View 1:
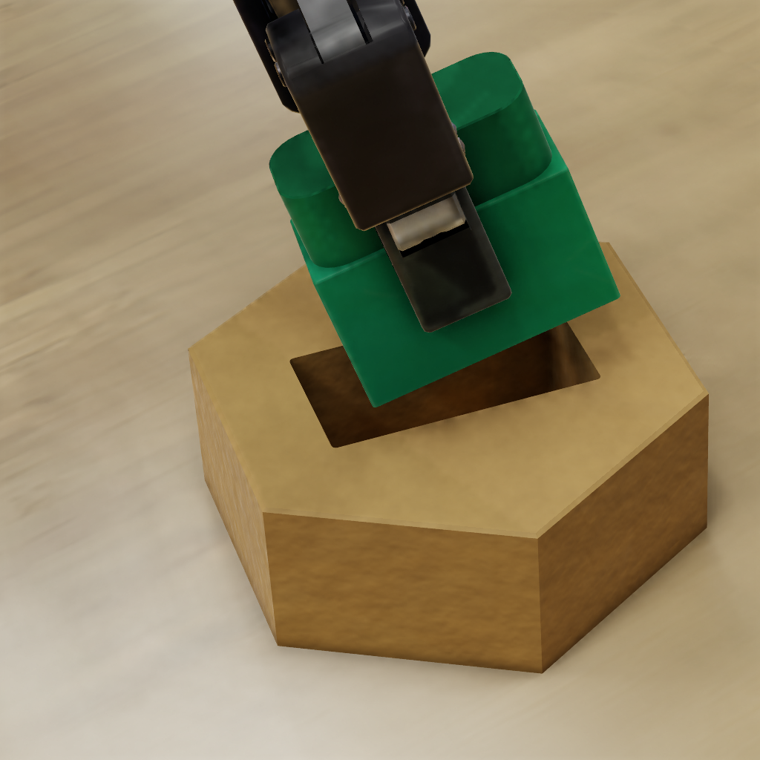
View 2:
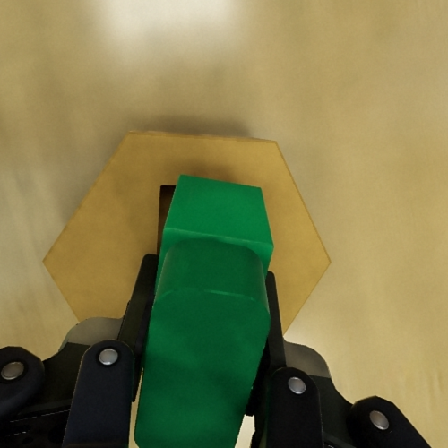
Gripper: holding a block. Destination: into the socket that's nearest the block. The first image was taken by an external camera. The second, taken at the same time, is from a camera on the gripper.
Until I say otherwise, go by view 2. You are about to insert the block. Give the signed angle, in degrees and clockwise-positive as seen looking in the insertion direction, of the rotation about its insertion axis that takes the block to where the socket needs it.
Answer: -5°
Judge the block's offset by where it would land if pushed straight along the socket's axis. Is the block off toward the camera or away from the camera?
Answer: toward the camera
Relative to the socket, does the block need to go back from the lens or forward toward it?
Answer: Back from the lens, 8.1 mm.
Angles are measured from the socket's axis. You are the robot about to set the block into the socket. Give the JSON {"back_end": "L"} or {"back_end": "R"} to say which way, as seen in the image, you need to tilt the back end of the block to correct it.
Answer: {"back_end": "R"}
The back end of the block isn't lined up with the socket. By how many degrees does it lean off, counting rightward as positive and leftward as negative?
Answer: -14°
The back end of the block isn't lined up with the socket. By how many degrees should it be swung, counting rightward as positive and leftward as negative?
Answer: +14°
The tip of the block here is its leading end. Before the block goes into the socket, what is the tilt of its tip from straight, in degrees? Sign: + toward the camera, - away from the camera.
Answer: +12°
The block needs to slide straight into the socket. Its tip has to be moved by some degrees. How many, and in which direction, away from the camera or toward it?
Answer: 12 degrees, away from the camera.
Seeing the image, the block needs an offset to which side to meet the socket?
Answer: The left
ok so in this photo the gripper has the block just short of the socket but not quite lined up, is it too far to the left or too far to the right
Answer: too far to the right
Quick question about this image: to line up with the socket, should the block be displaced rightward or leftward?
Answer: It should be displaced leftward.
